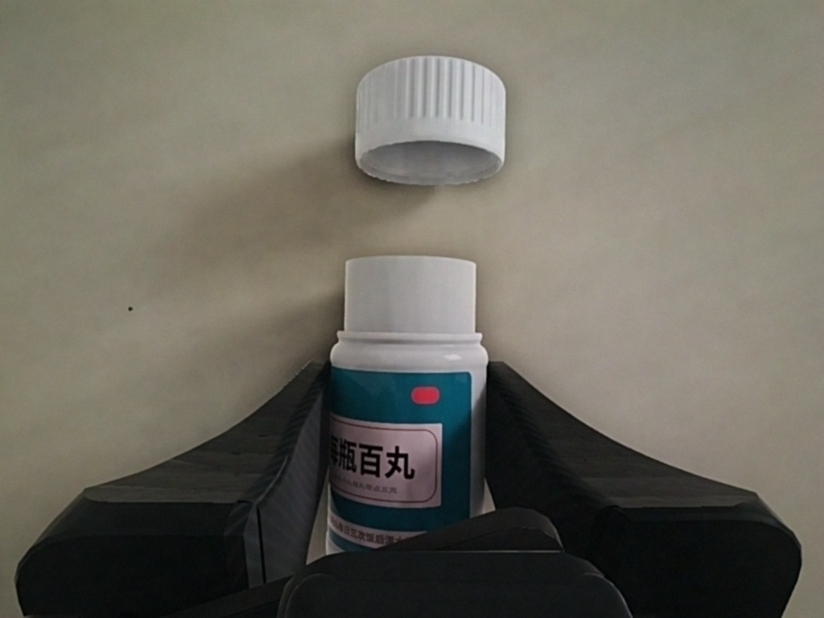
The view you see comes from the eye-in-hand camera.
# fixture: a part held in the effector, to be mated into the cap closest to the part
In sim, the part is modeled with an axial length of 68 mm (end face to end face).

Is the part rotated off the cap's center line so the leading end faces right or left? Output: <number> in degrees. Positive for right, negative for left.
0

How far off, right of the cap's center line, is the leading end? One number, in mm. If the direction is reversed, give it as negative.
-4

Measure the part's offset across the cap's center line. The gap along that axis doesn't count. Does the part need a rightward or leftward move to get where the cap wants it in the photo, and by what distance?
Rightward, 4 mm

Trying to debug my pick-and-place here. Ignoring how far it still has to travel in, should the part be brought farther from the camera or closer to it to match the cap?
Farther

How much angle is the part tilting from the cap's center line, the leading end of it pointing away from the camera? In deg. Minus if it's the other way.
1

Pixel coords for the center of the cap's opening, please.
(429, 165)

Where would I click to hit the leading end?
(410, 264)

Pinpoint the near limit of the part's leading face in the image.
(409, 255)

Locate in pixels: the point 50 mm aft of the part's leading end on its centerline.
(406, 478)

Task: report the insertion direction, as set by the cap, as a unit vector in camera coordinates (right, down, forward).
[0.02, -1.00, 0.02]

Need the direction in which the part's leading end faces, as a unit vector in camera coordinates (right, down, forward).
[0.02, -1.00, 0.03]

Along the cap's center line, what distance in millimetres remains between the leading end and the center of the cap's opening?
24 mm

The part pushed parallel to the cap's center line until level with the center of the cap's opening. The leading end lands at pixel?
(413, 163)

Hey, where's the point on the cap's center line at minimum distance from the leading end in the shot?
(427, 265)
